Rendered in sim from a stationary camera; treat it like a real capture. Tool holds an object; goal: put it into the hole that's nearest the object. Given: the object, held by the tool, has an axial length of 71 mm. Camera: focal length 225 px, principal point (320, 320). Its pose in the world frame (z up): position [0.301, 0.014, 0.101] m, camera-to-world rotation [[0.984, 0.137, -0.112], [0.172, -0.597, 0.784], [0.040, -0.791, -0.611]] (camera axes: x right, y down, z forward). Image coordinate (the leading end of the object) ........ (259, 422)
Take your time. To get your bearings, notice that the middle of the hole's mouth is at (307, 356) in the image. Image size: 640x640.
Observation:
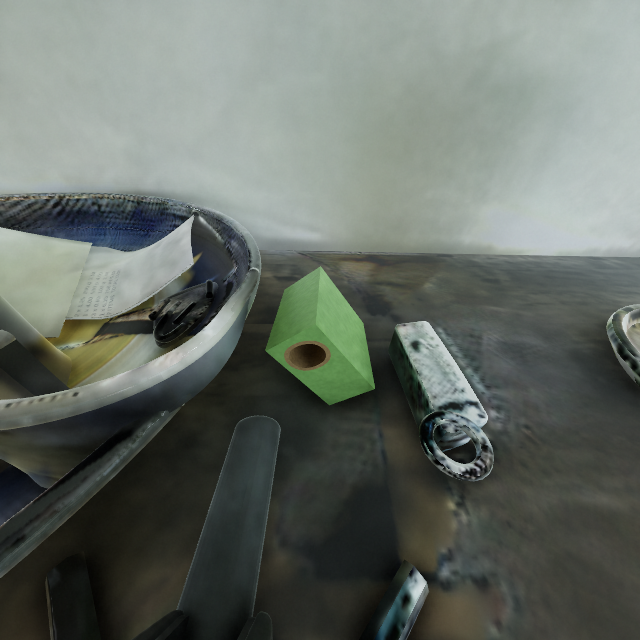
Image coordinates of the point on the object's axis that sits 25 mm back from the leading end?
(225, 570)
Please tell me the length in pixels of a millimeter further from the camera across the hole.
1.9
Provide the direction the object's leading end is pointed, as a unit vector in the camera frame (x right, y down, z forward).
[0.03, -0.64, 0.77]
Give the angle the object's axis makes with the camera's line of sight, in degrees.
65°
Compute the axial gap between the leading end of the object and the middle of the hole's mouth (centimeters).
2.81 cm
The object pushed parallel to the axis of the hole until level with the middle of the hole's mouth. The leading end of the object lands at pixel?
(279, 345)
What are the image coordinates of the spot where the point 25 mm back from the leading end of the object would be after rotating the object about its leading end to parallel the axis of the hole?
(221, 569)
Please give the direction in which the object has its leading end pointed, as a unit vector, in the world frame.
[-0.15, 0.99, 0.03]
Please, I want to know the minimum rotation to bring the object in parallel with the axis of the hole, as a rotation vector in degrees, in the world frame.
[-2, 0, -1]
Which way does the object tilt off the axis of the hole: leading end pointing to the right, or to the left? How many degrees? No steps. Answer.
left, 1°
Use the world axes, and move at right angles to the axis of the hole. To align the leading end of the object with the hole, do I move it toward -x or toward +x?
+x
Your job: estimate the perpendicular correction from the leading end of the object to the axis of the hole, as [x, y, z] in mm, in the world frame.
[9.7, 1.3, -4.9]
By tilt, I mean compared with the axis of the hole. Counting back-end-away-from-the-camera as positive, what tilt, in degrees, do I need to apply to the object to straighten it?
-2 degrees
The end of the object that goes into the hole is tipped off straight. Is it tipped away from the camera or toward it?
toward
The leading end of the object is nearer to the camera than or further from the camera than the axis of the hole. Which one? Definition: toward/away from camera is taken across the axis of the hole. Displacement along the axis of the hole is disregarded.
nearer
